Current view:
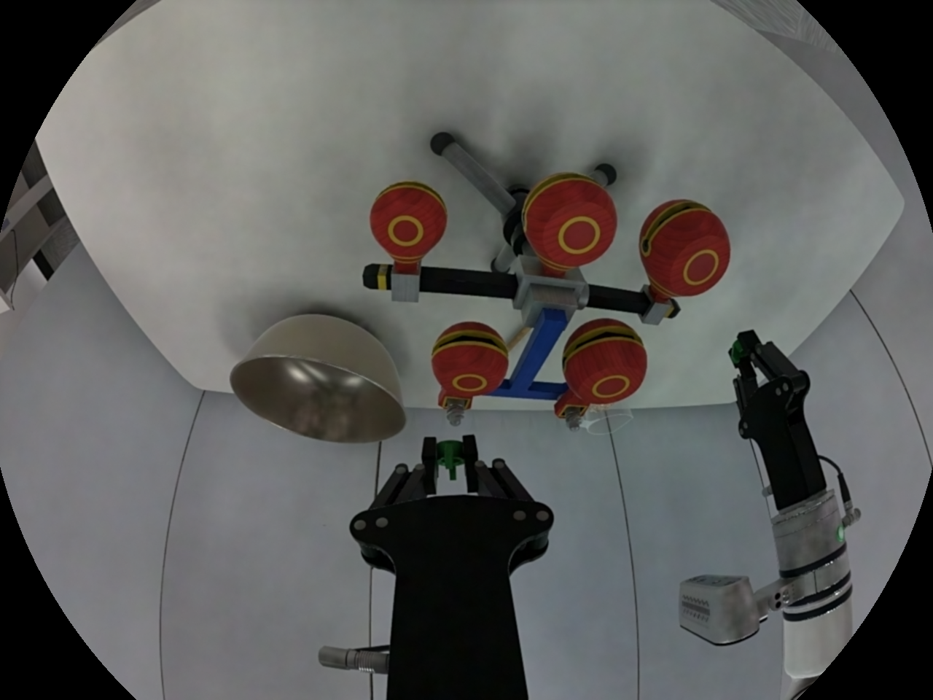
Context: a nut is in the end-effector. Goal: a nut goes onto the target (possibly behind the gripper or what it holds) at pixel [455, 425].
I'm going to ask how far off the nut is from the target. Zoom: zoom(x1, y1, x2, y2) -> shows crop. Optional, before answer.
zoom(390, 420, 490, 520)
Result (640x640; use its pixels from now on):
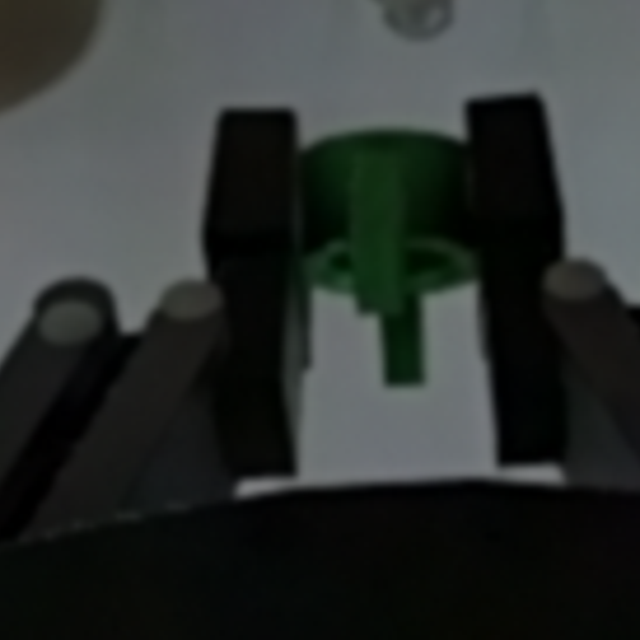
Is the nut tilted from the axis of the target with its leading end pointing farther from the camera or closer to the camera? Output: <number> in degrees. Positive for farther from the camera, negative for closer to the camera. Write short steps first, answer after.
Leading end at x=388, y=159
10 mm back along its center line: x=390, y=260
If it were straight, that would be at x=387, y=261
The difference has a component of 0.4 px closer to the camera
At about 3.22 px/mm, that's 0.4 / 3.22 = 0.1 mm
Its back end leans asin(0.1 / 10) = 1° that way, so its leading end points farther from the camera
So: 1
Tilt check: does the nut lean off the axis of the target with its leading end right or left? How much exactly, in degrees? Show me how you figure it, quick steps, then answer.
Leading end at x=388, y=159
10 mm back along its center line: x=390, y=260
If it were straight, that would be at x=387, y=261
The difference has a component of 3.5 px right
At about 10.97 px/mm, that's 3.5 / 10.97 = 0.3 mm
Its back end leans asin(0.3 / 10) = 2° that way, so its leading end points left
So: Left, 2°
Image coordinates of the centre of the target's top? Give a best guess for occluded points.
x=418, y=32
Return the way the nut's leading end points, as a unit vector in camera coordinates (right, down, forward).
[-0.04, -0.80, 0.60]
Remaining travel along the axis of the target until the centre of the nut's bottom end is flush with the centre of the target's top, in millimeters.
13.1 mm
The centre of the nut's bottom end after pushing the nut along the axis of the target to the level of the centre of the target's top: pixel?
x=389, y=32
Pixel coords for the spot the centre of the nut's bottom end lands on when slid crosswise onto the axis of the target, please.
x=417, y=160
